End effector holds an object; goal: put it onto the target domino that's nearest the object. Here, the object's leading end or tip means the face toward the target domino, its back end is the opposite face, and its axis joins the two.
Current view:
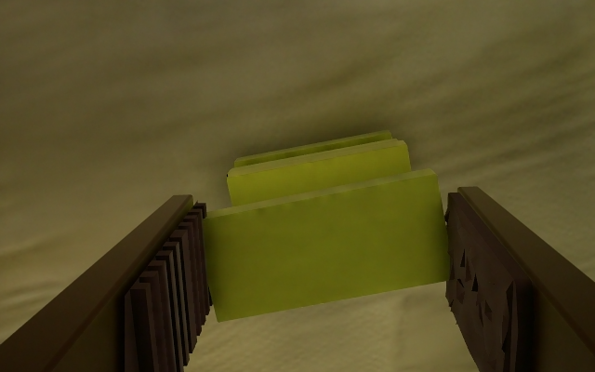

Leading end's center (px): [324, 240]
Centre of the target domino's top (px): [323, 200]
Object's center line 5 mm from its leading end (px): [323, 247]
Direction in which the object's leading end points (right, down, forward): [0.05, -0.18, 0.98]

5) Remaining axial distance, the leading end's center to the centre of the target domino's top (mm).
Hard to tell when looking along the axis: roughly 29 to 45 mm. A side view would settle it.
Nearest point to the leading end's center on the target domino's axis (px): [323, 242]
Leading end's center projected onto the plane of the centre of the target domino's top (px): [323, 198]

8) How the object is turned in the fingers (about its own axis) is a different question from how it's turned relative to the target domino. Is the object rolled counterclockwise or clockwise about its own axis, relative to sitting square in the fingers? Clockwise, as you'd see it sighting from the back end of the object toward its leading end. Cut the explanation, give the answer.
Counterclockwise

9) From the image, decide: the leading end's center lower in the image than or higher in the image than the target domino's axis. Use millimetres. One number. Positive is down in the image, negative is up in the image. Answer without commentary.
-0.4

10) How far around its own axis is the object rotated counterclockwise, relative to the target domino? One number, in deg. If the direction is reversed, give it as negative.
1

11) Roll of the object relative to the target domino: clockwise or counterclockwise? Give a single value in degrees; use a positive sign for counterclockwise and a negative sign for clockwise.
1
